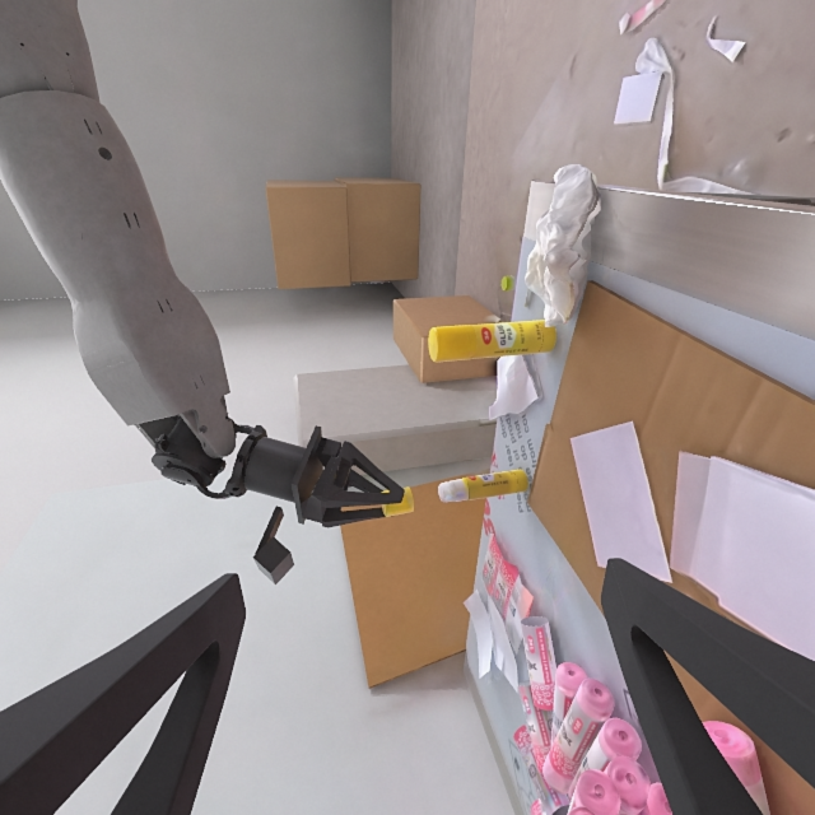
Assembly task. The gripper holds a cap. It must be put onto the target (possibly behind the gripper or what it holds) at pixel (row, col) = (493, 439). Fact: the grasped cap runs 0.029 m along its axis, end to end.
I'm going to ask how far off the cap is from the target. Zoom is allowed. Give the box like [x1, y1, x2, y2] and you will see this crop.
[360, 430, 490, 560]
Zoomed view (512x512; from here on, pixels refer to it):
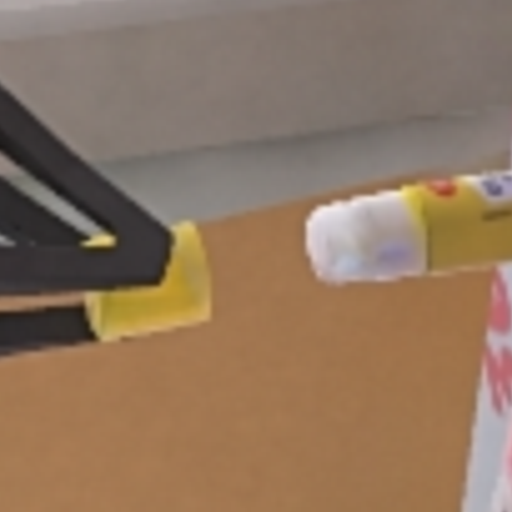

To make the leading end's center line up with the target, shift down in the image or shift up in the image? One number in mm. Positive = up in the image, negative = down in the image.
1.5

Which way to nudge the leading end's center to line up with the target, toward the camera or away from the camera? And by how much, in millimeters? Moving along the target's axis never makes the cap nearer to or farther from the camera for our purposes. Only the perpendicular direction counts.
Can't tell exactly from this view: somewhere between 16.0 mm toward and 5.0 mm away. I'd look again from closer, or from another side.

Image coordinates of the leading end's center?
[197, 271]

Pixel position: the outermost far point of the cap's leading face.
[187, 273]

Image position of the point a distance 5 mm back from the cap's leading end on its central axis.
[179, 275]

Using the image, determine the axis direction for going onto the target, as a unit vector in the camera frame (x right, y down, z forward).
[0.97, -0.11, 0.23]

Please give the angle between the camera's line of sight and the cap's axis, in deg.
78°

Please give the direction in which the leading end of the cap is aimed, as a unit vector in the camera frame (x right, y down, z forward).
[0.96, -0.13, 0.23]

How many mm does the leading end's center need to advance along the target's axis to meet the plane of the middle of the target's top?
32.2 mm

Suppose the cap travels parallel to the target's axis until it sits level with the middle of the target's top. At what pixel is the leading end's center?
[314, 253]
